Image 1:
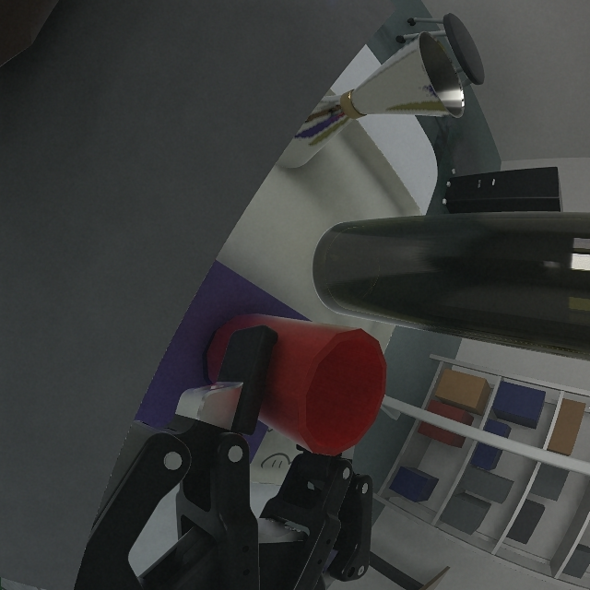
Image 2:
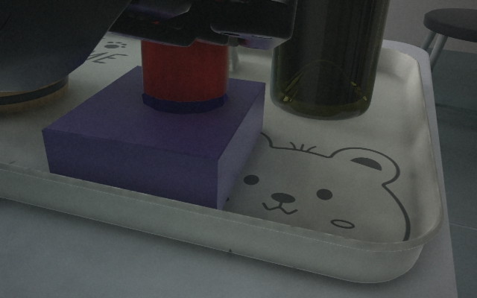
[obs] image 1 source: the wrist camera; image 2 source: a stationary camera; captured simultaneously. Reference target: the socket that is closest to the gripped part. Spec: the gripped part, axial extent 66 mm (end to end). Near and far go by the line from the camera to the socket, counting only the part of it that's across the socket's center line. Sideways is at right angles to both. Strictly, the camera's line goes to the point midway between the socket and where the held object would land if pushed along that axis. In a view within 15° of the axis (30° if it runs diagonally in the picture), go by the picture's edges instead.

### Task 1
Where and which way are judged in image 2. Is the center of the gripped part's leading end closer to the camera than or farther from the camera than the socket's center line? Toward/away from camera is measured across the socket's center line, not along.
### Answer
farther
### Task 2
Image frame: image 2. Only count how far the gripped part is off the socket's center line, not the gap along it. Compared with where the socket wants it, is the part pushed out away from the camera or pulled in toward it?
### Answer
Pushed out
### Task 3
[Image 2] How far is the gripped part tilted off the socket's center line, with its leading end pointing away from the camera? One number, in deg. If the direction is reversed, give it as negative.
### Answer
-5
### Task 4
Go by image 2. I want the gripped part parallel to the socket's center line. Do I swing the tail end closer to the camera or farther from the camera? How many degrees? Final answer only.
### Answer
closer, 5°
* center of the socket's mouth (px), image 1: (243, 359)
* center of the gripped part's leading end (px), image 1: (248, 358)
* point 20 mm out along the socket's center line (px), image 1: (264, 371)
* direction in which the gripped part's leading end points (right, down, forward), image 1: [-0.63, -0.03, 0.78]
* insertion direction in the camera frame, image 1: [-0.61, -0.11, 0.79]
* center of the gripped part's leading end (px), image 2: (185, 88)
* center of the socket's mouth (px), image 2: (185, 96)
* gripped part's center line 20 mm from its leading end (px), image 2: (185, 50)
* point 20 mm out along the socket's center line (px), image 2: (184, 59)
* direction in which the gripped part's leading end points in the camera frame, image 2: [-0.04, 0.91, 0.42]
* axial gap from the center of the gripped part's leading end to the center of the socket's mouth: 3.7 mm
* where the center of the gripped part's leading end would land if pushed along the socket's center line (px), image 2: (185, 94)
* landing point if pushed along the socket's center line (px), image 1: (244, 356)
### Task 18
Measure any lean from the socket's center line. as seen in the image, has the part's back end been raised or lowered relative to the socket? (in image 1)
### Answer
it's been raised.
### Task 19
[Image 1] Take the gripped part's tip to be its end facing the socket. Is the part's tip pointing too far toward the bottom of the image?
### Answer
Yes
